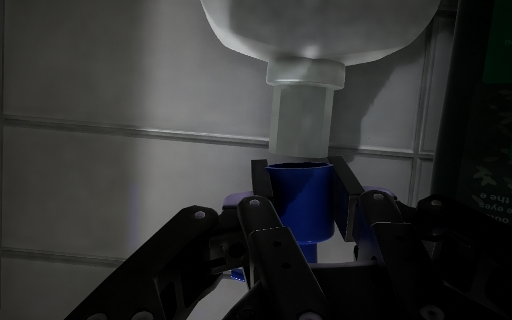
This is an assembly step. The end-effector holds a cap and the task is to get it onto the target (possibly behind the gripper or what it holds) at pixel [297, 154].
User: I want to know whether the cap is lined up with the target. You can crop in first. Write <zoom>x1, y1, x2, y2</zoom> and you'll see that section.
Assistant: <zoom>210, 130, 350, 270</zoom>
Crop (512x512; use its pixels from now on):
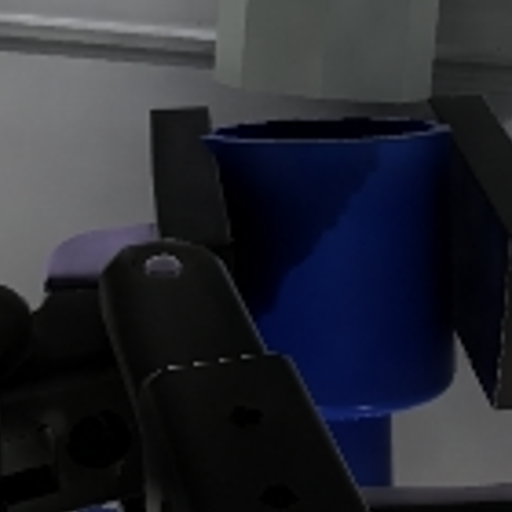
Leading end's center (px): (323, 128)
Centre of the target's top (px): (320, 90)
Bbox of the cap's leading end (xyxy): [197, 116, 450, 142]
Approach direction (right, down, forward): [0.08, -0.99, -0.10]
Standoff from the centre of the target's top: 5 mm
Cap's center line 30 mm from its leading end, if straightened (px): (300, 374)
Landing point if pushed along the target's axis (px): (327, 88)

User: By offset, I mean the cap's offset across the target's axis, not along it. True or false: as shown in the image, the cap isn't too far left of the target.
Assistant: True

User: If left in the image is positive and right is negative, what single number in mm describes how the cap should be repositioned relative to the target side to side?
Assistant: +1 mm

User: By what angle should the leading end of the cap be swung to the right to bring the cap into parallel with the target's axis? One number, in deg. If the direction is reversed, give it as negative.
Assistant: +7

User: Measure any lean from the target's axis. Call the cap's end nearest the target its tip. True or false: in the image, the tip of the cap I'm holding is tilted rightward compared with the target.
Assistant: False

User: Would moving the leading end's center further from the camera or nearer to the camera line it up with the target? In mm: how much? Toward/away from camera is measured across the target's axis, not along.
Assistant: Hard to tell from this view: probably between 9 mm nearer and 14 mm further. A closer look or another angle would help.
